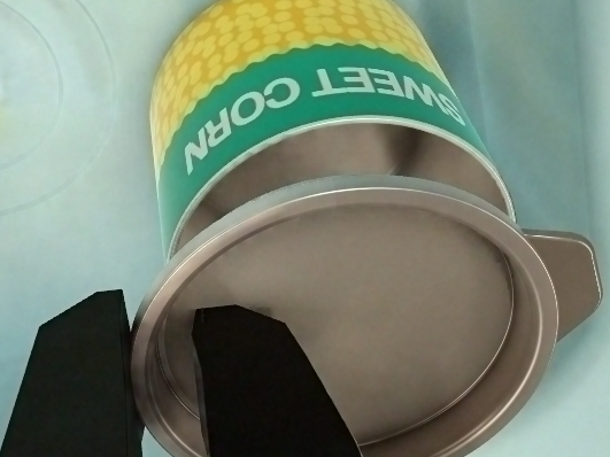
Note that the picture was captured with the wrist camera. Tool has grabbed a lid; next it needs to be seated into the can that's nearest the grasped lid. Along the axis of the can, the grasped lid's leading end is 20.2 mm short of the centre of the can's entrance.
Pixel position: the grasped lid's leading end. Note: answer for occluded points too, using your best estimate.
(332, 323)
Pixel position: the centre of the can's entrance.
(341, 269)
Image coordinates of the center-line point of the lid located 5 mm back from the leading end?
(338, 346)
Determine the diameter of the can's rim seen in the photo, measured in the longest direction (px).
343 px
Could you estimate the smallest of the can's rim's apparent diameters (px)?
256 px
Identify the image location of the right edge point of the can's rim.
(510, 220)
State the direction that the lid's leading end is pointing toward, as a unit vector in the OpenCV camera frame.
[-0.07, -0.63, 0.78]
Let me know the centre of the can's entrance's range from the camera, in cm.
17.6 cm
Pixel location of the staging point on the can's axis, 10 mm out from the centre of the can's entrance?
(353, 308)
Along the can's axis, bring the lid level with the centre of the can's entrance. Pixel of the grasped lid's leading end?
(309, 241)
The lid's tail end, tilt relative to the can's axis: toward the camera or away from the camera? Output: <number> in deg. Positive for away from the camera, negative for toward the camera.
-1
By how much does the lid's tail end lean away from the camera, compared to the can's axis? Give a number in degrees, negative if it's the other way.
-1
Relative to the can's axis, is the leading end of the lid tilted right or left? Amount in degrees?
0 degrees
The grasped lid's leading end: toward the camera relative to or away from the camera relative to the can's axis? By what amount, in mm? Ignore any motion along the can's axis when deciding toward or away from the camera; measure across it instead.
toward, 7.8 mm
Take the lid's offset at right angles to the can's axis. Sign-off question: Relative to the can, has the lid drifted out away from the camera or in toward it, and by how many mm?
In toward the camera, 7.8 mm
